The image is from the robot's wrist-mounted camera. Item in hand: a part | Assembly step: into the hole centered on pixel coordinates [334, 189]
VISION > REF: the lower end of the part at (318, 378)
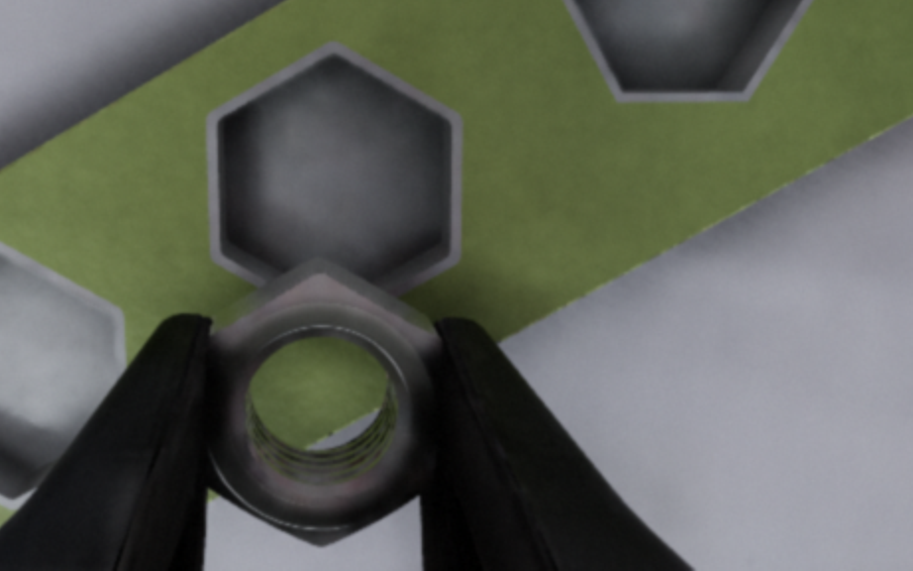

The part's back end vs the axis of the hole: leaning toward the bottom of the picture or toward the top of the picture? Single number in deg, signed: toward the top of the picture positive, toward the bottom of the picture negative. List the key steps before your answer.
Leading end at (318, 378)
10 mm back along its center line: (320, 409)
If it were straight, that would be at (318, 417)
The difference has a component of 8.0 px toward the top of the picture
At about 9.89 px/mm, that's 8.0 / 9.89 = 0.8 mm
Its back end leans asin(0.8 / 10) = 5° that way, so its leading end points toward the bottom of the picture
Answer: 5

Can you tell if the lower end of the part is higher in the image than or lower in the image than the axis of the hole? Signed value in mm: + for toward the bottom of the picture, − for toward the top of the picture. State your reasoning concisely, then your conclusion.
Leading end at (318, 378), hole at (334, 189)
Gap along the axis ≈ 13.1 mm
Pushed straight in, it lands at (318, 337)
Its miss has a component of 148.5 px toward the bottom of the picture
Scale that way ≈ 8.14 px/mm
Offset = 148.5 / 8.14 = 18.2 mm
Answer: 18.2

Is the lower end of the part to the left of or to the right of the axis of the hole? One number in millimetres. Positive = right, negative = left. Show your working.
Leading end at (318, 378), hole at (334, 189)
Gap along the axis ≈ 13.1 mm
Pushed straight in, it lands at (318, 337)
Its miss has a component of 16.2 px left
Scale that way ≈ 8.35 px/mm
Offset = 16.2 / 8.35 = 1.9 mm
Answer: -1.9
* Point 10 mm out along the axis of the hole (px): (336, 204)
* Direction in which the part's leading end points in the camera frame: [-0.01, -0.07, 1.00]
